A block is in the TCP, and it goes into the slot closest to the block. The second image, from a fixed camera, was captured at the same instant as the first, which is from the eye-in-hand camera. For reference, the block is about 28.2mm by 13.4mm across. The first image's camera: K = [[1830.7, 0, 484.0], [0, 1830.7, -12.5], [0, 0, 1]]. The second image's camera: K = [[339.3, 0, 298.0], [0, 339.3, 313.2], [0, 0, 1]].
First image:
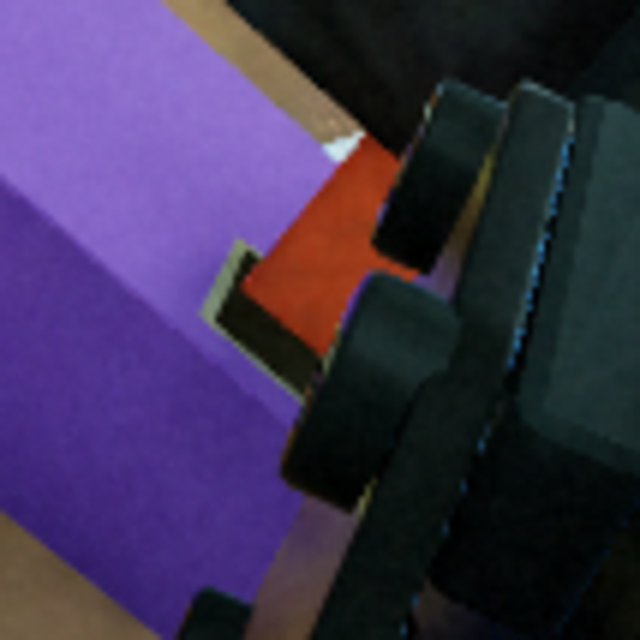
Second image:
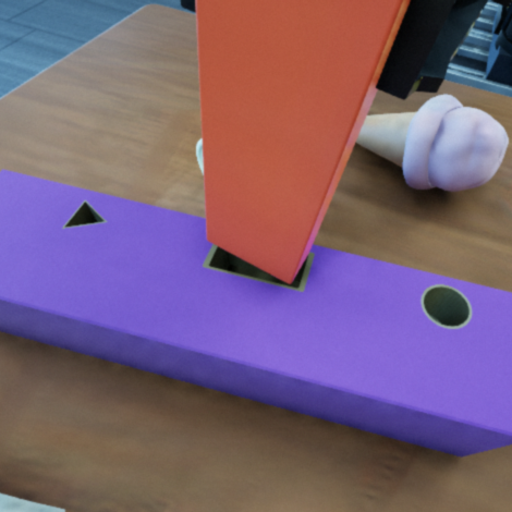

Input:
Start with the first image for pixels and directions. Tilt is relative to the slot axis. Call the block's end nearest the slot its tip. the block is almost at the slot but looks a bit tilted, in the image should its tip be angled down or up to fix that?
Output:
its tip should be angled up.
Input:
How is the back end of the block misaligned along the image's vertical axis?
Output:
Tilted up
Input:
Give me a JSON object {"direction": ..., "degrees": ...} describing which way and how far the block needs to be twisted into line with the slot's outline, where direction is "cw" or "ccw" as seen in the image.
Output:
{"direction": "ccw", "degrees": 11}
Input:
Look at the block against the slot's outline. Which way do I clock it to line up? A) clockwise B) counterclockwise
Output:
B
